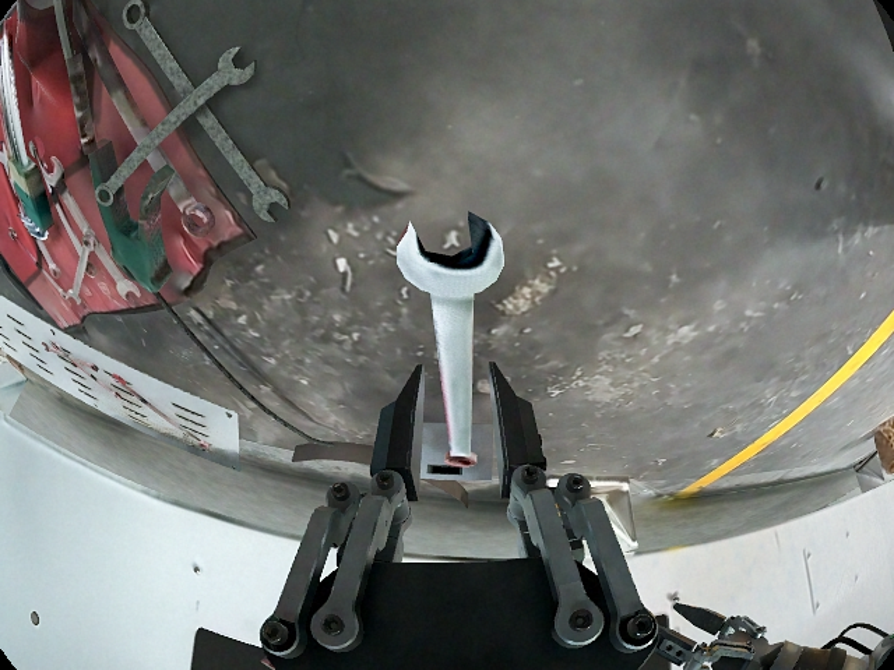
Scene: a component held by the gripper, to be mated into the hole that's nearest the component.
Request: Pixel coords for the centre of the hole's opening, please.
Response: [444, 469]
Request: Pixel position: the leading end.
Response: [461, 463]
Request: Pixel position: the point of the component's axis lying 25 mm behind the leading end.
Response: [460, 453]
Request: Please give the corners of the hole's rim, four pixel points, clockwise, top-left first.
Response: [429, 464], [459, 466], [459, 474], [429, 473]
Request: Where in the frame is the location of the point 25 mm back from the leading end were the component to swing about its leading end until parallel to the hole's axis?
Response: [459, 461]
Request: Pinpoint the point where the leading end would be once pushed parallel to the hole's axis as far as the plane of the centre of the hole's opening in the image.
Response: [461, 464]
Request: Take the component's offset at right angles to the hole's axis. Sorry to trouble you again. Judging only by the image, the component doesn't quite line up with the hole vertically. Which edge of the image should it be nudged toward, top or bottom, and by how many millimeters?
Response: Bottom, 4.5 mm
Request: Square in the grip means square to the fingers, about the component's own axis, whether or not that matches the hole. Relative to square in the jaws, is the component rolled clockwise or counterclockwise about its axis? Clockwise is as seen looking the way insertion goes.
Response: clockwise
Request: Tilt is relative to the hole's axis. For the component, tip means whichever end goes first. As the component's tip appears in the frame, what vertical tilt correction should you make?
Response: Tip tilted up
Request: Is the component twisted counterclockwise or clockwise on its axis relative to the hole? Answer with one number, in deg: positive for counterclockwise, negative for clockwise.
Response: -1
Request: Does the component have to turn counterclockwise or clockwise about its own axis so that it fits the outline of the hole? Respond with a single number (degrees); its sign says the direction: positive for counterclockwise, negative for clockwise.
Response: +1
